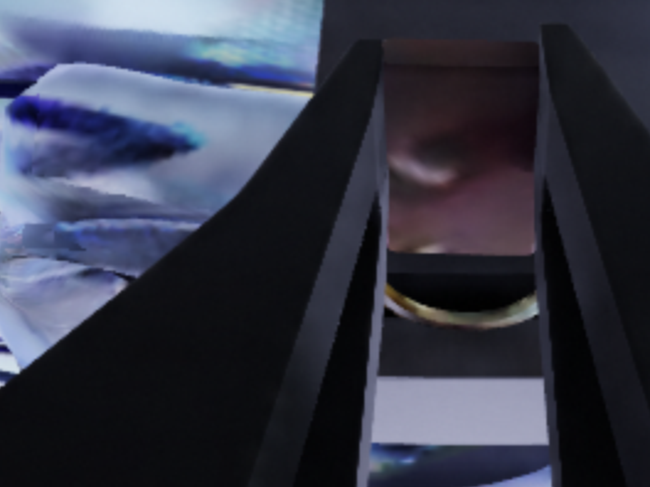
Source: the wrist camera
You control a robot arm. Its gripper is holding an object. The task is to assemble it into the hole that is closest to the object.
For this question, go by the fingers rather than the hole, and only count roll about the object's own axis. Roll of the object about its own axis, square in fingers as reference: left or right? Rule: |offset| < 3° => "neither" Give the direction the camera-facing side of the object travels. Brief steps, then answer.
Across its leading end, its midline runs from (417,325) to (509,328)
Square in the fingers, that would run from (417,326) to (509,327)
So it's rolled about 2° left
Answer: neither
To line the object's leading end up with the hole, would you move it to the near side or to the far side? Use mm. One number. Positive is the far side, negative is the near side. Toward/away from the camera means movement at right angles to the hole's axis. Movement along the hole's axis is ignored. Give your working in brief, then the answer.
Leading end at (463,327), hole at (462,296)
Gap along the axis ≈ 0.3 mm
Pushed straight in, it lands at (463,328)
Its miss has a component of 32.0 px to the near side
Scale that way ≈ 7.3 px/mm
Offset = 32.0 / 7.3 = 4.4 mm
Answer: +4.4
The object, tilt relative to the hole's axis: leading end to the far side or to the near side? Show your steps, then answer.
If it were straight, the object would be seen about 22° from end-on
It's seen about 33° from end-on
Its back end leans 33 - 22 = 11° to the far side, so its leading end points to the near side
Answer: near side
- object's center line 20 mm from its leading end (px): (462,228)
